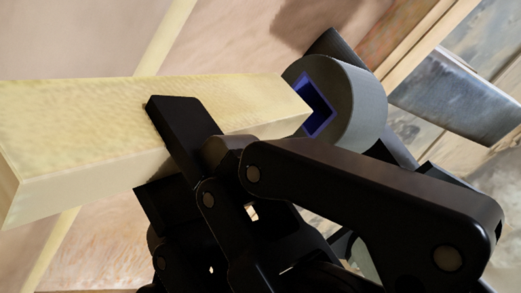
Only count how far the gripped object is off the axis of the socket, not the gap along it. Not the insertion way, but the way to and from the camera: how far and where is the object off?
4.6 mm too close to the camera

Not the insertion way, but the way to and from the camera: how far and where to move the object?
4.6 mm farther from the camera

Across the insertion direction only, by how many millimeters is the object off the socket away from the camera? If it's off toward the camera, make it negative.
-4.6 mm

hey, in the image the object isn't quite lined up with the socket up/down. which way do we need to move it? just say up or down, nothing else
up

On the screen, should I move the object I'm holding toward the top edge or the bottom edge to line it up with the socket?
top

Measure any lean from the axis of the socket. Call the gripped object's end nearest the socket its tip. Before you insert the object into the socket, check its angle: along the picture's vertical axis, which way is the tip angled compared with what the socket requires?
Up

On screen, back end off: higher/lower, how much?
Lower, 9.3°

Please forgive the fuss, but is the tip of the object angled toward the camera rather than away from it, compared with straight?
No
